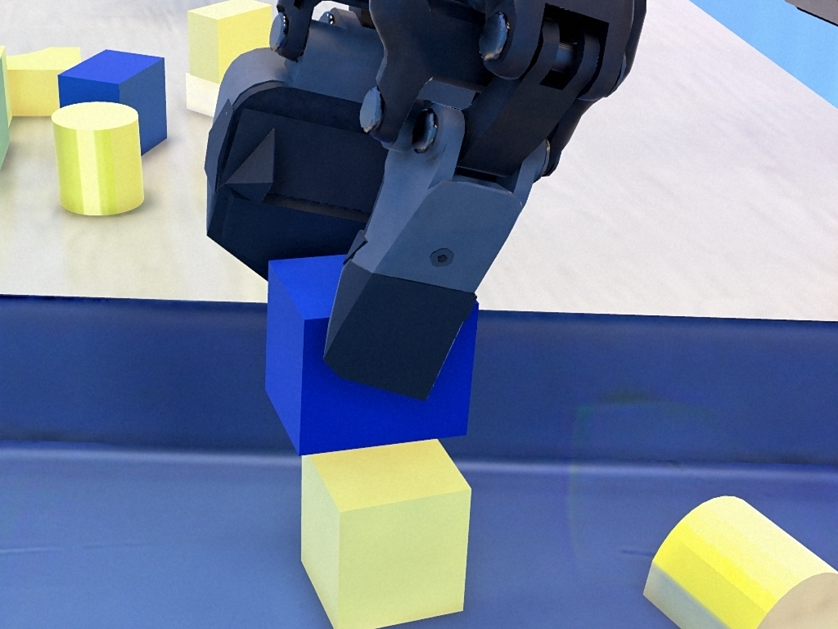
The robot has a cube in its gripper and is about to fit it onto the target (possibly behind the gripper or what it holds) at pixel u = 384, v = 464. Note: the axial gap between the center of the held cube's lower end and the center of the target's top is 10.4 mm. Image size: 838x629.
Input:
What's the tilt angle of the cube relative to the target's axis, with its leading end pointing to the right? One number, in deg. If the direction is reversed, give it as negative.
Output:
-2
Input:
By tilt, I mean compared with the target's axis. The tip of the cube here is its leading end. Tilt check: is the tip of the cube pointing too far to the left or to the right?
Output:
left
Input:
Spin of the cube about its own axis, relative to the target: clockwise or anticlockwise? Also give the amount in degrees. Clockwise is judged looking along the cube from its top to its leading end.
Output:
clockwise, 1°
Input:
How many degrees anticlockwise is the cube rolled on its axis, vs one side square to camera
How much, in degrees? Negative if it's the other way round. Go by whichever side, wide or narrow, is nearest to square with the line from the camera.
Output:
+19
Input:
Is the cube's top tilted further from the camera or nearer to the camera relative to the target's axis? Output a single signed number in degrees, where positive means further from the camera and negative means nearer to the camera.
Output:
0
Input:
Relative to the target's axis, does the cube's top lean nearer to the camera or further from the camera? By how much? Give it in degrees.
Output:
0°
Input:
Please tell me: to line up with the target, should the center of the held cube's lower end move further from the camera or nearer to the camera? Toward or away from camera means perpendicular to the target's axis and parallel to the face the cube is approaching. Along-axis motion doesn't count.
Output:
nearer
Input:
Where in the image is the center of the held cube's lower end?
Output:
(364, 411)
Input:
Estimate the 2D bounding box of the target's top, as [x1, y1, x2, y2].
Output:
[300, 421, 472, 511]
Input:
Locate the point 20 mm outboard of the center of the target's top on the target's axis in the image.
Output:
(387, 380)
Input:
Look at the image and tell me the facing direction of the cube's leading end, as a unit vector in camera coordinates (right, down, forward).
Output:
[-0.07, 0.89, 0.44]
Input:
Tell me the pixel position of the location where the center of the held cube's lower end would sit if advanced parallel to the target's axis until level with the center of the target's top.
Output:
(362, 454)
